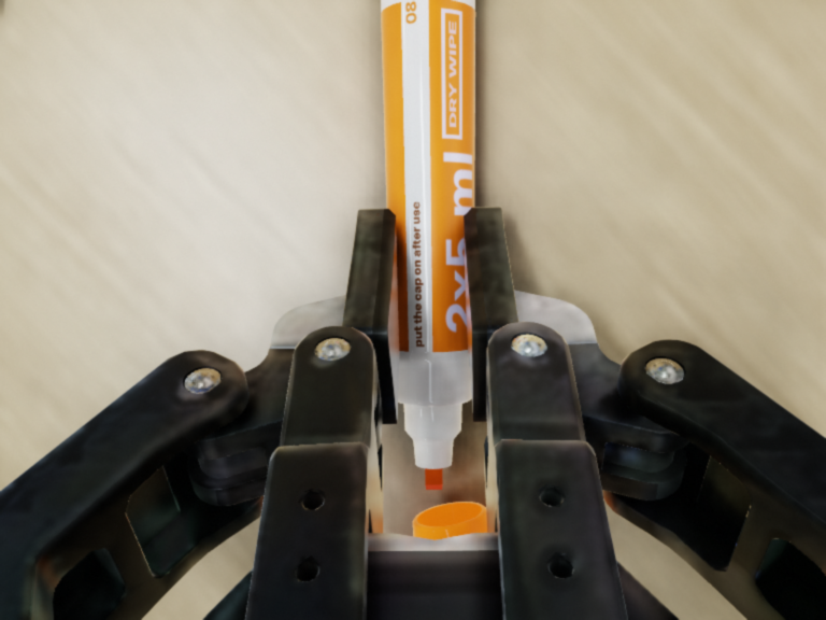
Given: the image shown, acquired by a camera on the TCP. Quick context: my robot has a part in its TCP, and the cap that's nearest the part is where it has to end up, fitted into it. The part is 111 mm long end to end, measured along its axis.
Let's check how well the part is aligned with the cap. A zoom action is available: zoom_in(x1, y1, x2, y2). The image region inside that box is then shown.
zoom_in(330, 310, 590, 570)
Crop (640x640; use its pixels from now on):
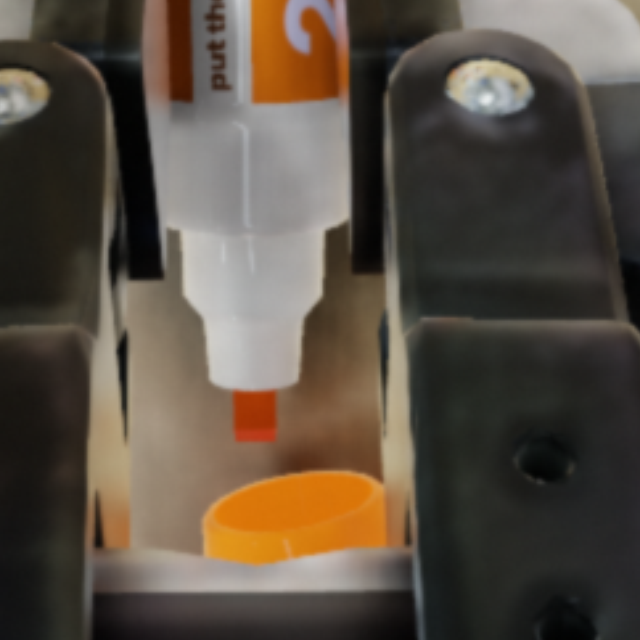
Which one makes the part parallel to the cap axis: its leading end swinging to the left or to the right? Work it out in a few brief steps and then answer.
Leading end at x=255, y=447
30 mm back along its center line: x=250, y=83
If it were straight, that would be at x=191, y=88
The difference has a component of 59.5 px to the right
At about 12.35 px/mm, that's 59.5 / 12.35 = 4.8 mm
Its back end leans asin(4.8 / 30) = 9° that way, so its leading end points to the left
Answer: right
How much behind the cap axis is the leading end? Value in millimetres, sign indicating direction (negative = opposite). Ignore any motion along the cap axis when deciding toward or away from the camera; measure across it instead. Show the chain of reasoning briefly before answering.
Leading end at x=255, y=447, cap at x=293, y=502
Gap along the axis ≈ 4.0 mm
Pushed straight in, it lands at x=263, y=494
Its miss has a component of 13.1 px away from the viewer
Scale that way ≈ 3.93 px/mm
Offset = 13.1 / 3.93 = 3.3 mm
Answer: 3.3
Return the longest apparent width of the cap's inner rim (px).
159
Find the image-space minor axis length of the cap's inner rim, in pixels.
51
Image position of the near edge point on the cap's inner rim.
x=298, y=528
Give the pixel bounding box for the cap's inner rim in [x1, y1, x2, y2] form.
[215, 474, 372, 532]
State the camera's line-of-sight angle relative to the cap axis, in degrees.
72
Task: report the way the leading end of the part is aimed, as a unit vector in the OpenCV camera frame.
[0.01, 1.00, 0.07]
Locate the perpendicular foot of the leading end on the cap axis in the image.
x=284, y=454
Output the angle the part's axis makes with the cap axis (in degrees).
9
